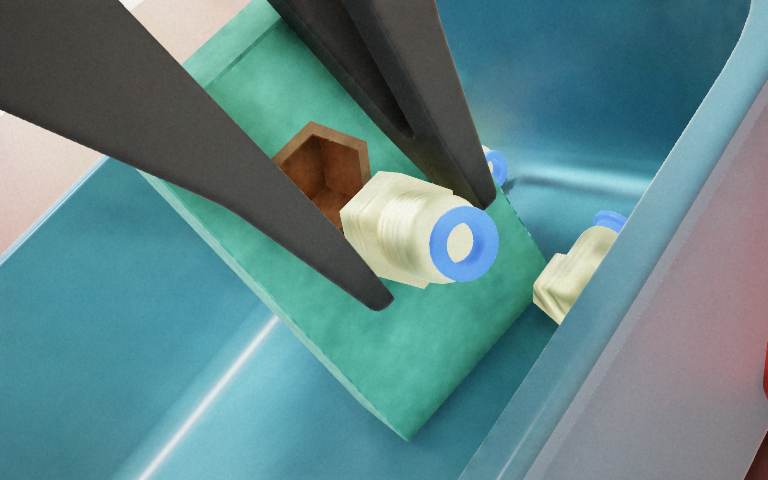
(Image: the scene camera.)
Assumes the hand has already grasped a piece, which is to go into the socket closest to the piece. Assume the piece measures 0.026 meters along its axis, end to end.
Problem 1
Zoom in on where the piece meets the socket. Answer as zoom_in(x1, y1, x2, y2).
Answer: zoom_in(230, 0, 600, 370)
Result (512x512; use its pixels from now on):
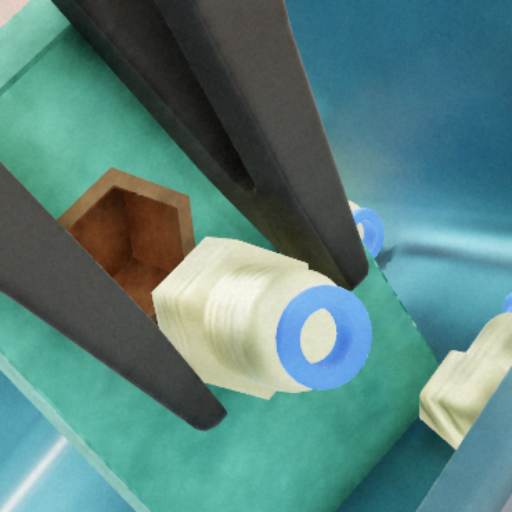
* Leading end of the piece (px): (219, 313)
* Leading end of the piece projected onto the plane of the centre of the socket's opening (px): (141, 278)
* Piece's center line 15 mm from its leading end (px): (277, 326)
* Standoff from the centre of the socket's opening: 19.6 mm
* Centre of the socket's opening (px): (125, 260)
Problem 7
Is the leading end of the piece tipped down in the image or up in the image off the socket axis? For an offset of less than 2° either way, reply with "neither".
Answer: Down
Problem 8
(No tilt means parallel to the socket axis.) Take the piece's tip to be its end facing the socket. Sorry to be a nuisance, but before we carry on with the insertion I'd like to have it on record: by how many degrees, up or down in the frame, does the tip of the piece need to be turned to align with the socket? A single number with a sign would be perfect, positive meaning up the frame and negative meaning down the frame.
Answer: +5°
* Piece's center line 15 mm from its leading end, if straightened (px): (292, 345)
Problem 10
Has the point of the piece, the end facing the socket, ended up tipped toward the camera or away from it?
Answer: Away from it
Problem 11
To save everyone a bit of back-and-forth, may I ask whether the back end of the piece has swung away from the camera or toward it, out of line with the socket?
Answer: Toward
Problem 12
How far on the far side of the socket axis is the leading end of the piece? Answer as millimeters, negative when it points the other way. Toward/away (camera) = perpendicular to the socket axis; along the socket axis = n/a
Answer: +3.4
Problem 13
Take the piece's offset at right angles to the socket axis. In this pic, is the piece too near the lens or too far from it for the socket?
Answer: Too far
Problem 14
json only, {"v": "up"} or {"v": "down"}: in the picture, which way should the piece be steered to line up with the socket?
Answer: {"v": "up"}
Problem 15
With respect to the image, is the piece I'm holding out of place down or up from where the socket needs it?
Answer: down
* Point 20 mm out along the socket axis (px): (204, 294)
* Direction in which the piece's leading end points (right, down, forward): [-0.41, -0.11, 0.90]
